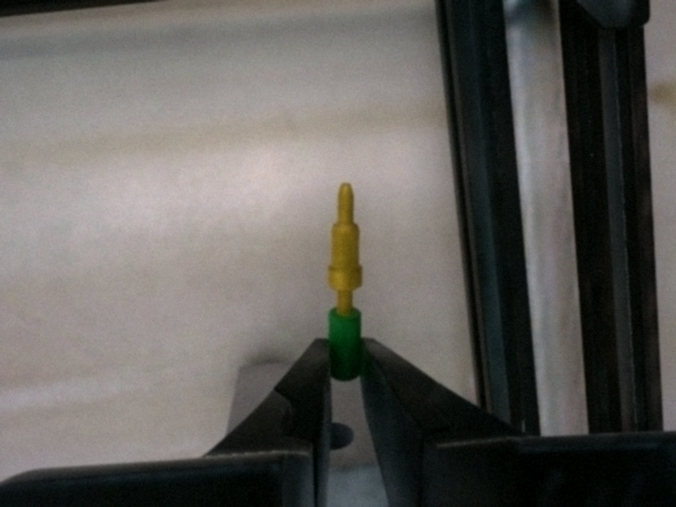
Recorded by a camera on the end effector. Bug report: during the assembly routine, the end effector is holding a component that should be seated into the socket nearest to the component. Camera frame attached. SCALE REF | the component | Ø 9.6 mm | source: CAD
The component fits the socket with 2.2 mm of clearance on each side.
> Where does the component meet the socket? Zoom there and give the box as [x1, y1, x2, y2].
[210, 217, 500, 507]
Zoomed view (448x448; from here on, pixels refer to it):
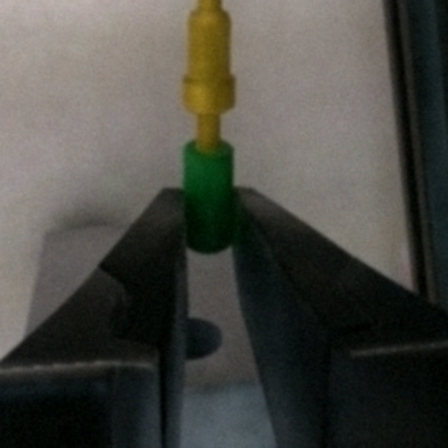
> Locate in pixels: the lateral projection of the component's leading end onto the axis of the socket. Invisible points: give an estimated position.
[185, 248]
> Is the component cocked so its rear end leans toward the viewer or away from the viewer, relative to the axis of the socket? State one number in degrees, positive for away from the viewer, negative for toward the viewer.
-12
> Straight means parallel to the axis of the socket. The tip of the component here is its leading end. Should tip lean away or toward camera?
toward
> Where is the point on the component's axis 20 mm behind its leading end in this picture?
[208, 147]
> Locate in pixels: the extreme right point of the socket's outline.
[223, 336]
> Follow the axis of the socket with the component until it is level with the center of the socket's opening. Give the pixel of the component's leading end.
[208, 327]
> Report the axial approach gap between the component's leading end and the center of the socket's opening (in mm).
18 mm
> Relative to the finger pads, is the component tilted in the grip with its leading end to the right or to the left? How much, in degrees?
Left, 1 degree
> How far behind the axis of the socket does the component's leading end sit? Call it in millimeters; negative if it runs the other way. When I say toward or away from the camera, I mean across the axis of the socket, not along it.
+3
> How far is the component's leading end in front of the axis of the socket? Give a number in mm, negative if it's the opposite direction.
-3
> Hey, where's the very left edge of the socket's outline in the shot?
[150, 338]
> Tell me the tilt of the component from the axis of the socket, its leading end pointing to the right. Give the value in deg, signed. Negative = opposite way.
-1
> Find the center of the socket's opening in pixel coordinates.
[187, 337]
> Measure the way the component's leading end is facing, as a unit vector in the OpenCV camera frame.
[0.00, 0.96, 0.29]
